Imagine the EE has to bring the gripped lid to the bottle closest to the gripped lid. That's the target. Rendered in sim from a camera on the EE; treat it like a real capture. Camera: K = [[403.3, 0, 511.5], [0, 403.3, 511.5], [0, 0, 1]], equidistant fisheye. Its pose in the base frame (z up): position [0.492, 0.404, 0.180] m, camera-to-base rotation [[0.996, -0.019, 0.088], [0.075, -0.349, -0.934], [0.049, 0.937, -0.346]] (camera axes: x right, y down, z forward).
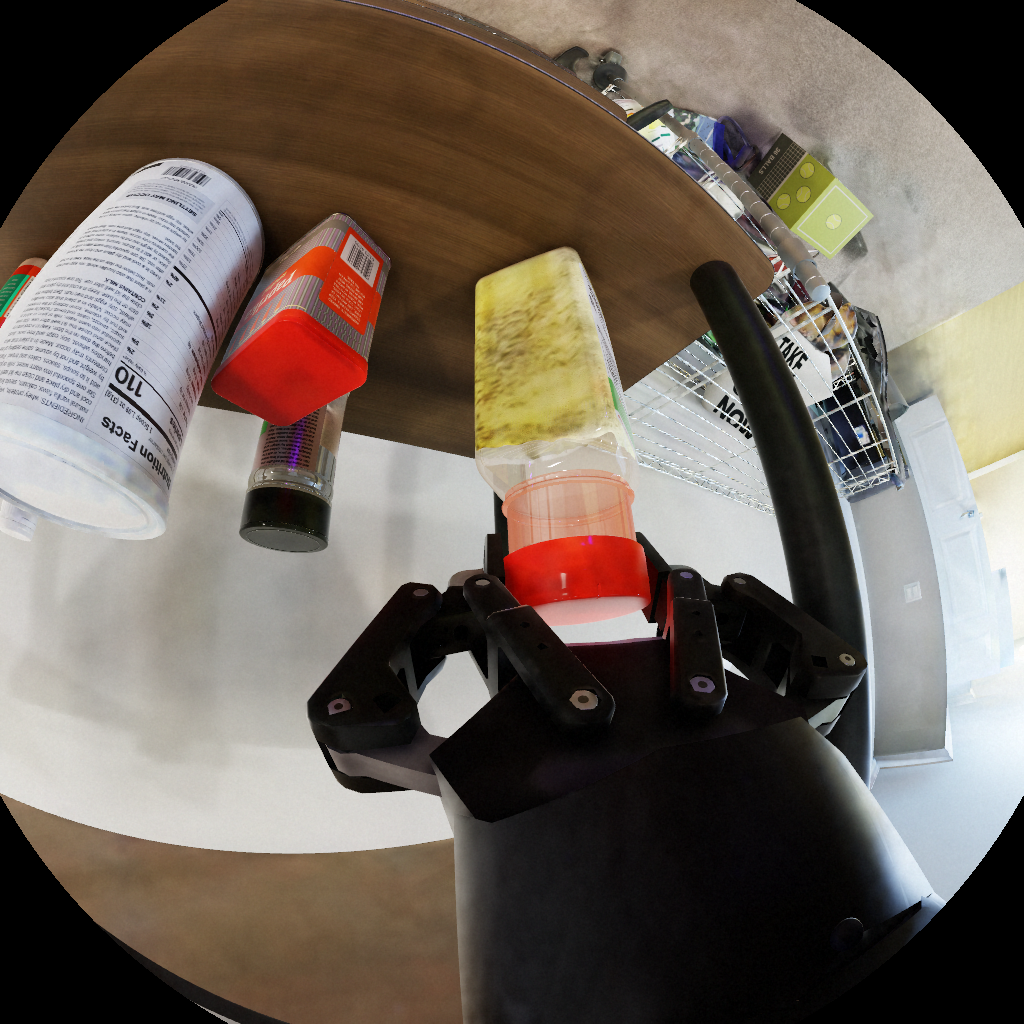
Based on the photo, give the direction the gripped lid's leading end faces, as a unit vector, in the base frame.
[0.00, -0.08, -1.00]
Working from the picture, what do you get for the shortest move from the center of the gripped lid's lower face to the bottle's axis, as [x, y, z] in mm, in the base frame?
[0.3, 2.2, 0.0]
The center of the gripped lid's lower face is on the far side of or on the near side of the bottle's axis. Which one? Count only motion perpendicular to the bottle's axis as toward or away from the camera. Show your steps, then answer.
Leading end at (571, 562), bottle at (568, 508)
Gap along the axis ≈ 21.0 mm
Pushed straight on, it lands at (566, 510)
Its miss has a component of 1.8 px to the far side
Scale that way ≈ 0.87 px/mm
Offset = 1.8 / 0.87 = 2.1 mm
Final answer: far side
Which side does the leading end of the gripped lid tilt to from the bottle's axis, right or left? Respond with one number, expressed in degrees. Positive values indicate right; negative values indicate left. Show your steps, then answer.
Leading end at (571, 562)
20 mm back along its center line: (577, 613)
If it were straight, that would be at (576, 614)
The difference has a component of 1.2 px right
At about 2.73 px/mm, that's 1.2 / 2.73 = 0.4 mm
Its rear end leans asin(0.4 / 20) = 1° that way, so its leading end points left
Final answer: -1
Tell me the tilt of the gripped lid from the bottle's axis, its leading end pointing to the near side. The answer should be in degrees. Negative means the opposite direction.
-5
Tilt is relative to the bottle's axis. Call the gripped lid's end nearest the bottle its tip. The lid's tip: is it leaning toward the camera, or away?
away
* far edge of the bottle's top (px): (570, 528)
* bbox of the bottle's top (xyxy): [502, 480, 635, 528]
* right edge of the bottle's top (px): (635, 501)
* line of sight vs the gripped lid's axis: 73°
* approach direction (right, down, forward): [-0.05, -0.94, 0.35]
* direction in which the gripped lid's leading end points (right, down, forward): [-0.06, -0.90, 0.42]
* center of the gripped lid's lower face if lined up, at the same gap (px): (573, 560)
